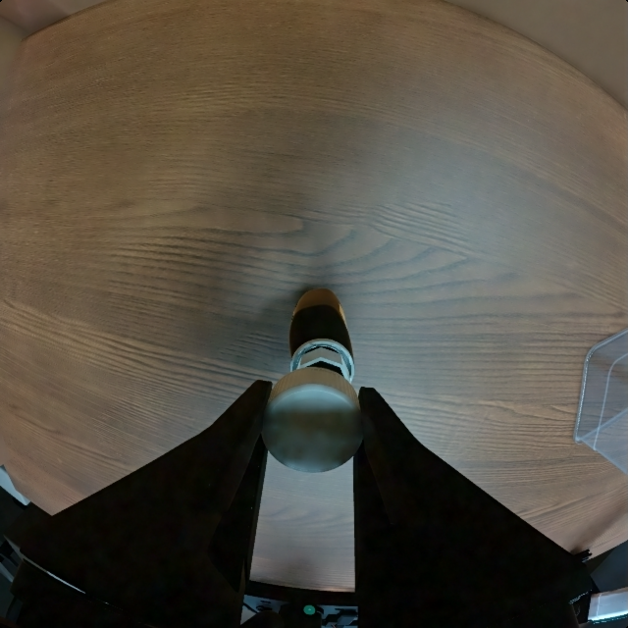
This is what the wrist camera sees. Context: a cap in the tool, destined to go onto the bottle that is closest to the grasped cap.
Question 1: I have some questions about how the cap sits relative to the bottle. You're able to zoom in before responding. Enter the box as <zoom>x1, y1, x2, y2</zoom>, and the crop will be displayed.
<zoom>230, 260, 450, 480</zoom>
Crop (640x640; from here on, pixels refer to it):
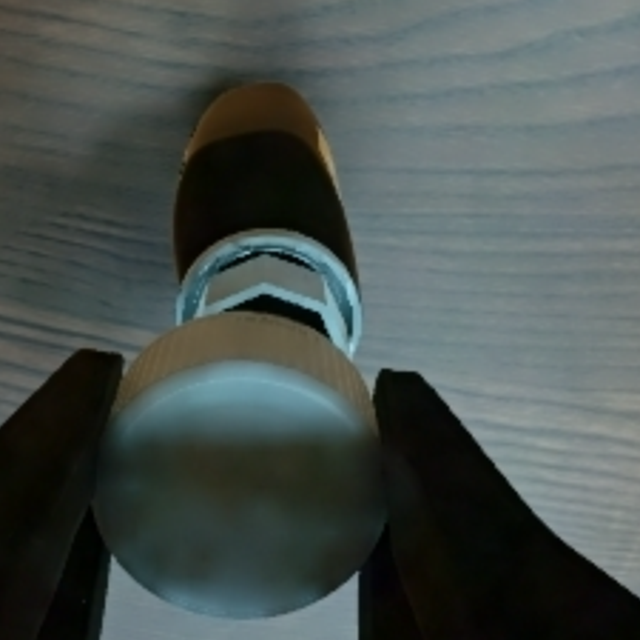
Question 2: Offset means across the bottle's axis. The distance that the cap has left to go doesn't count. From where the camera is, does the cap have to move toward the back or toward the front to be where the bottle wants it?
back
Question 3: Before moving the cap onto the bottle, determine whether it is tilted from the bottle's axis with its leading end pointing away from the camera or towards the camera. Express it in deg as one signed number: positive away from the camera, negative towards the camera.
+7
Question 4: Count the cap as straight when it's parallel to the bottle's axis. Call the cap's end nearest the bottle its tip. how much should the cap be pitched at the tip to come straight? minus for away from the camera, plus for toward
+7°
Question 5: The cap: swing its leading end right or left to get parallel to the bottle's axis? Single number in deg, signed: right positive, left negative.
0
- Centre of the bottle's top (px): [266, 362]
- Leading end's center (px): [242, 437]
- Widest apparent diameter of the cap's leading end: 266 px
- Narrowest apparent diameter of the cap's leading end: 239 px
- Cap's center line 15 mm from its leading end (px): [239, 501]
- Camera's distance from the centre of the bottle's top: 12.9 cm
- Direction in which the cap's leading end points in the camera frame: [0.02, -0.11, 0.99]
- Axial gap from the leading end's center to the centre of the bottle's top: 30.1 mm
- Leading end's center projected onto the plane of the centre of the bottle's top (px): [250, 327]
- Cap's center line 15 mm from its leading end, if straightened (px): [237, 516]
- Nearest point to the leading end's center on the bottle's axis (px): [264, 477]
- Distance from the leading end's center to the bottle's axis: 5.9 mm
